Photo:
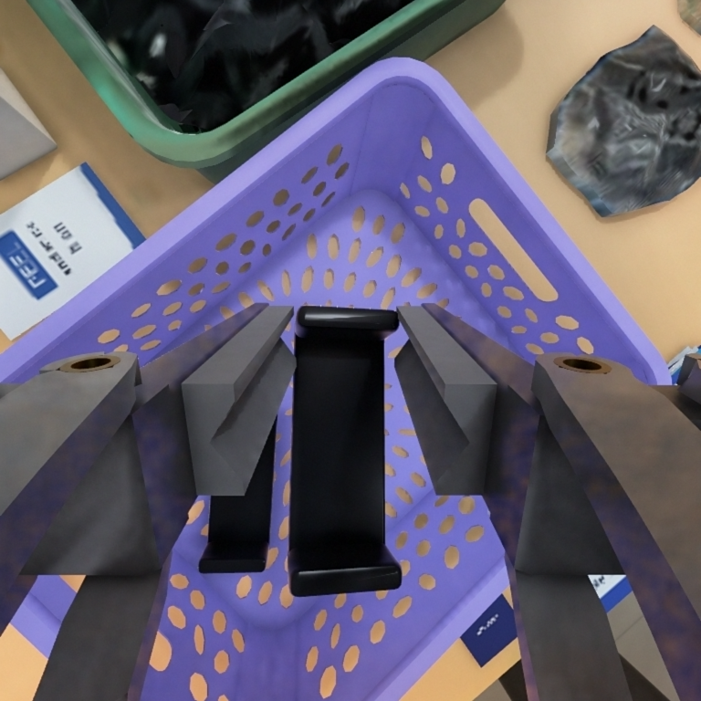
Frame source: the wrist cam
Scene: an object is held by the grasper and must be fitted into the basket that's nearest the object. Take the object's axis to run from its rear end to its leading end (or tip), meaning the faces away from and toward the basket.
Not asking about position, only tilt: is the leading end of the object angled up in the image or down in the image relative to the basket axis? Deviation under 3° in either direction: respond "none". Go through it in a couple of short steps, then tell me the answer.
Leading end at x=337, y=436
20 mm back along its center line: x=348, y=442
If it were straight, that would be at x=345, y=452
The difference has a component of 10.0 px up in the image
At about 3.68 px/mm, that's 10.0 / 3.68 = 2.7 mm
Its rear end leans asin(2.7 / 20) = 8° that way, so its leading end points down in the image
Answer: down
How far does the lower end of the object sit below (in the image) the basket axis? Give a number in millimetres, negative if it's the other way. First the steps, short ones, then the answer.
Leading end at x=337, y=436, basket at x=334, y=427
Gap along the axis ≈ 12.7 mm
Pushed straight in, it lands at x=333, y=428
Its miss has a component of 1.2 px down in the image
Scale that way ≈ 2.8 px/mm
Offset = 1.2 / 2.8 = 0.4 mm
Answer: 0.4
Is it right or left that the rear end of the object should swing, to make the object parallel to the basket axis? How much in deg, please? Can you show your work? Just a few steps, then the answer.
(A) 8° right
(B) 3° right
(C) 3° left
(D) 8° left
Leading end at x=337, y=436
20 mm back along its center line: x=348, y=442
If it were straight, that would be at x=345, y=452
The difference has a component of 3.1 px right
At about 3.64 px/mm, that's 3.1 / 3.64 = 0.9 mm
Its rear end leans asin(0.9 / 20) = 3° that way, so its leading end points left
Answer: C
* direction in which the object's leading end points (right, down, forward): [-0.18, 0.14, 0.97]
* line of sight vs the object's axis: 9°
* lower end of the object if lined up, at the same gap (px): x=338, y=435
